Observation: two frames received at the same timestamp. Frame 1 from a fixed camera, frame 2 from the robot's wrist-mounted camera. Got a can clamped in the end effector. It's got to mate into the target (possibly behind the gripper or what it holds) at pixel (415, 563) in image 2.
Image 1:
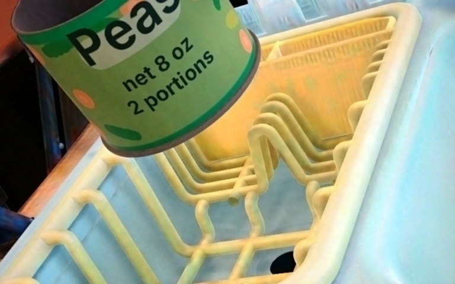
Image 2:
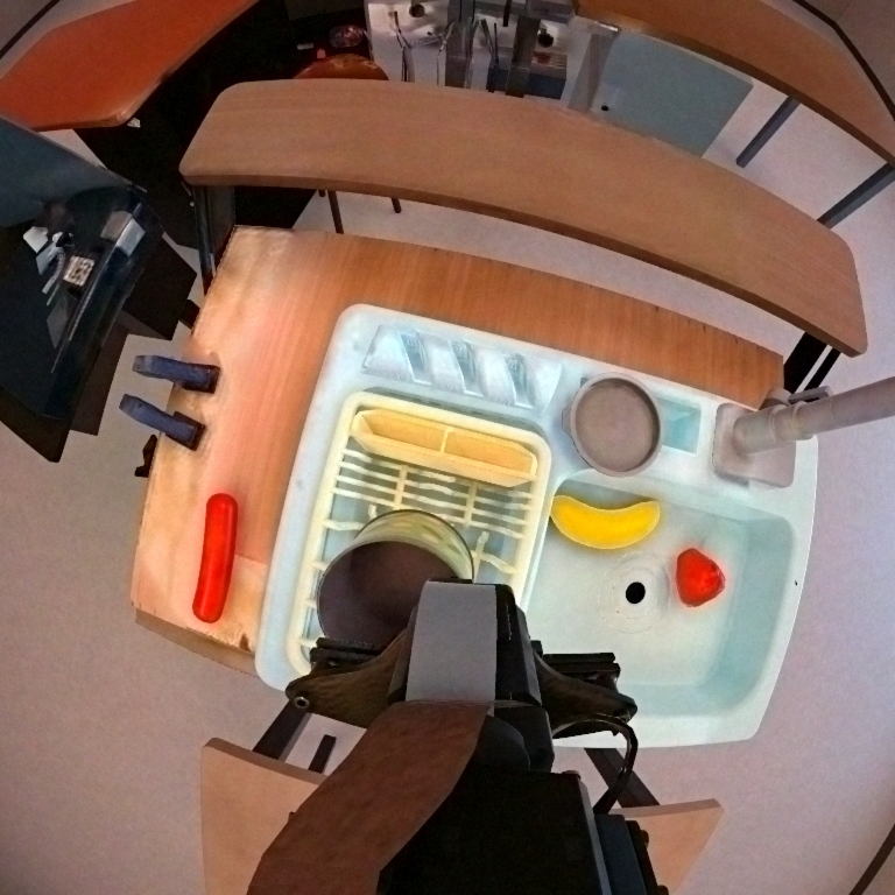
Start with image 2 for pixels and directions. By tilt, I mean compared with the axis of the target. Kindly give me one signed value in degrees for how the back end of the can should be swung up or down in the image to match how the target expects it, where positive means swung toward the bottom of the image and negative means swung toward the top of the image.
-9°
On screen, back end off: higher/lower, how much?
Lower, 9°
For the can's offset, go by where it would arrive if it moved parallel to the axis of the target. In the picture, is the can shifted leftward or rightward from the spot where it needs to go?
It's shifted leftward.
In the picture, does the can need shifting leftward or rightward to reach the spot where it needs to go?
It needs shifting rightward.
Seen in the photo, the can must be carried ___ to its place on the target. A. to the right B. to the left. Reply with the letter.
A
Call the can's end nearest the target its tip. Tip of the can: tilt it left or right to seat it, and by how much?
Left by 4°
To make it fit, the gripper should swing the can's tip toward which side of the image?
Left
